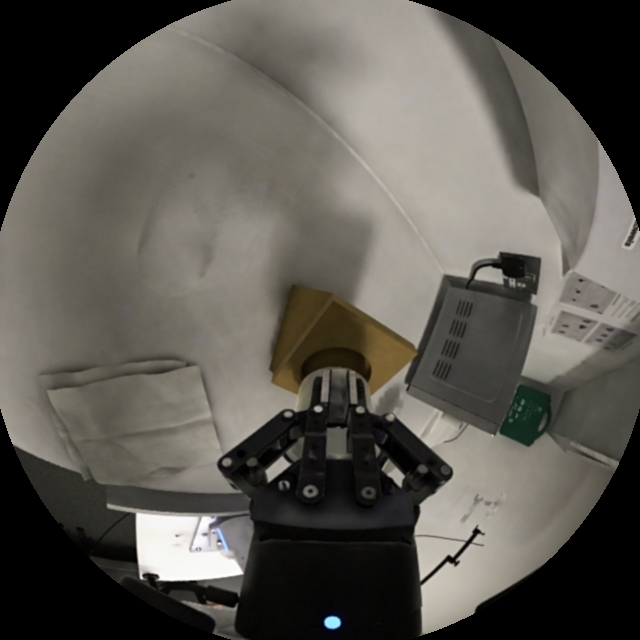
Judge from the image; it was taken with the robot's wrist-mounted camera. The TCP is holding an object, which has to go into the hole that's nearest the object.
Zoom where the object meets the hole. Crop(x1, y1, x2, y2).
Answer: crop(260, 320, 420, 480)
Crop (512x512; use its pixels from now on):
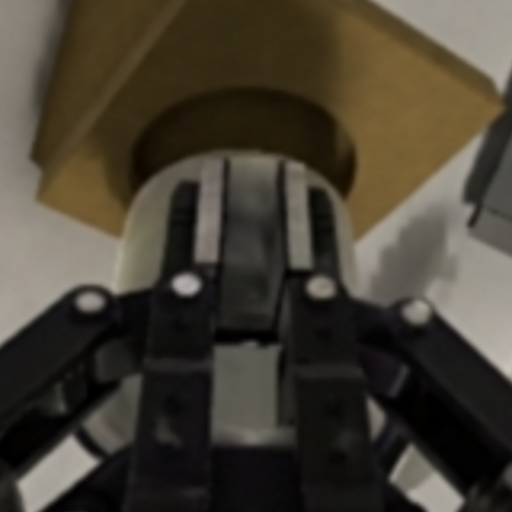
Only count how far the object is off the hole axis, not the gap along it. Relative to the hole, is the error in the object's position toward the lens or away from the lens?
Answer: Away from the lens
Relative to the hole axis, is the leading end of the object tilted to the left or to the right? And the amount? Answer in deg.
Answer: right, 2°
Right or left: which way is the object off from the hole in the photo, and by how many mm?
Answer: Left, 2.1 mm
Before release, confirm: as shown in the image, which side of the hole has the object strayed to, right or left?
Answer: Left
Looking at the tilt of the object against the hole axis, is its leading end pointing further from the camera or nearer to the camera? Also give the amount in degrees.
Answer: further, 5°
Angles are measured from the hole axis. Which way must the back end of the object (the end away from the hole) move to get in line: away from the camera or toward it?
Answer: Away from the camera
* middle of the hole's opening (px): (242, 176)
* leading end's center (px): (238, 231)
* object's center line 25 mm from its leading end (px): (236, 283)
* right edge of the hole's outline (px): (356, 170)
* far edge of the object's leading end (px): (240, 300)
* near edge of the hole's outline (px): (239, 86)
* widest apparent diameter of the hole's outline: 230 px
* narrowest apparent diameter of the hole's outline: 162 px
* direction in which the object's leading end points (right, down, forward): [0.07, -0.44, 0.89]
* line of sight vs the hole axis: 45°
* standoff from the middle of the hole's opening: 9.8 mm
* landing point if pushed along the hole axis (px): (238, 211)
